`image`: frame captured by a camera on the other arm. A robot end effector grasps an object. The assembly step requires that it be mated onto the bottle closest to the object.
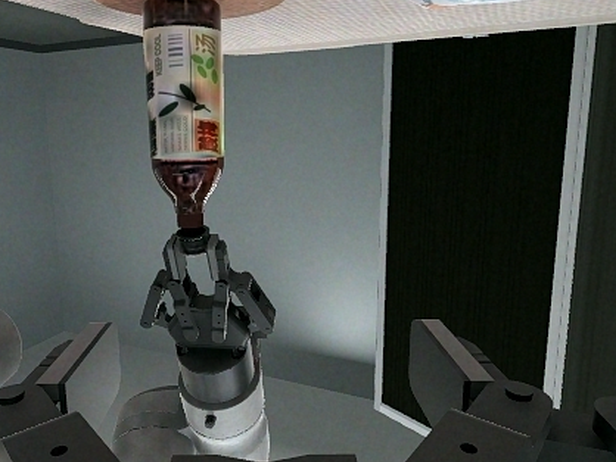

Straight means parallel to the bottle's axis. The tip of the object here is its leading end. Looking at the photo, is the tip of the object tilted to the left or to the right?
To the left.
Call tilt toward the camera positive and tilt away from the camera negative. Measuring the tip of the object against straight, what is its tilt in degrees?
+12.4°
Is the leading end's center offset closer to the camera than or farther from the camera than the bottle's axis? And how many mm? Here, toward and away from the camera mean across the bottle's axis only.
Can't tell exactly from this view: somewhere between 8.0 mm closer and 20.0 mm farther. A closer look or another angle would help.
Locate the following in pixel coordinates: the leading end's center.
[192, 231]
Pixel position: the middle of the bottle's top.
[190, 225]
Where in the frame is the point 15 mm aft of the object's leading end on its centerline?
[195, 246]
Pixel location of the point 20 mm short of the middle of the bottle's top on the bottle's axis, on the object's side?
[191, 247]
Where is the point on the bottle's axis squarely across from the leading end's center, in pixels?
[190, 231]
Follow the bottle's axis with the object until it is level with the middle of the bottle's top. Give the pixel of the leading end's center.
[192, 226]
